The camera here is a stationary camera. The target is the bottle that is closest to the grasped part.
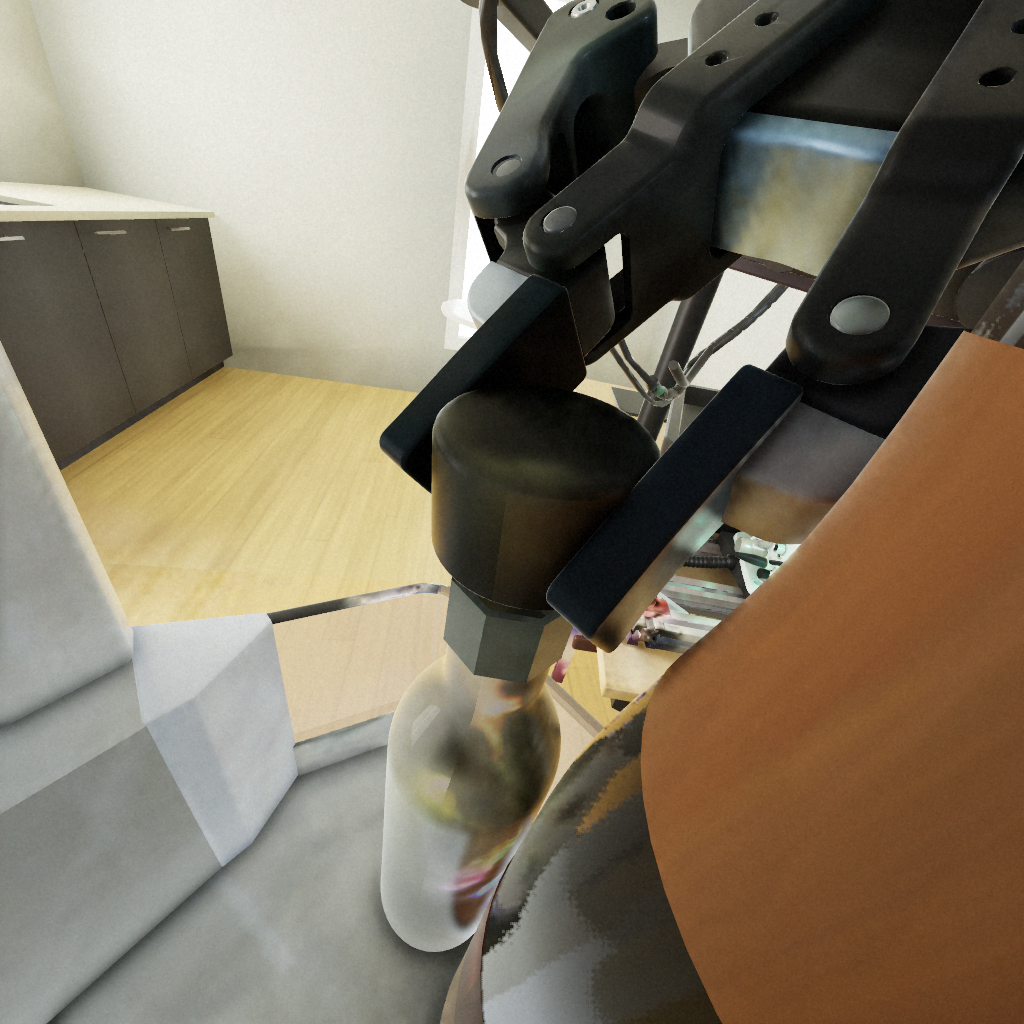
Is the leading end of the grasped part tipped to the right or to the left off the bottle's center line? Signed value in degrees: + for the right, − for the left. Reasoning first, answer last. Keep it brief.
Leading end at [528, 536]
20 mm back along its center line: [551, 427]
If it were straight, that would be at [557, 422]
The difference has a component of 5.4 px to the left
At about 7.42 px/mm, that's 5.4 / 7.42 = 0.7 mm
Its top leans asin(0.7 / 20) = 2° that way, so its leading end points to the right
So: +2
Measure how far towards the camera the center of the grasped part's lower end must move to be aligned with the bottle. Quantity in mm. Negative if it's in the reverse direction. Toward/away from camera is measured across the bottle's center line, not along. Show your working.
Leading end at [528, 536], bottle at [517, 572]
Gap along the axis ≈ 12.3 mm
Pushed straight on, it lands at [514, 590]
Its miss has a component of 18.7 px nearer to the camera
Scale that way ≈ 3.75 px/mm
Offset = 18.7 / 3.75 = 5.0 mm
So: -5.0
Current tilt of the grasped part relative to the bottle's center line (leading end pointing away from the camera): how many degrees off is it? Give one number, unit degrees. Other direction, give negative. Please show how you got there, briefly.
Leading end at [528, 536]
20 mm back along its center line: [551, 427]
If it were straight, that would be at [557, 422]
The difference has a component of 5.0 px nearer to the camera
At about 2.81 px/mm, that's 5.0 / 2.81 = 1.8 mm
Its top leans asin(1.8 / 20) = 5° that way, so its leading end points further from the camera
So: +5
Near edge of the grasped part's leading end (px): [509, 611]
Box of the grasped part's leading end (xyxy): [431, 481, 622, 614]
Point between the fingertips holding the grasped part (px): [487, 546]
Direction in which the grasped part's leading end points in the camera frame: [-0.13, 0.77, 0.63]
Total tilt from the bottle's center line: 6 degrees
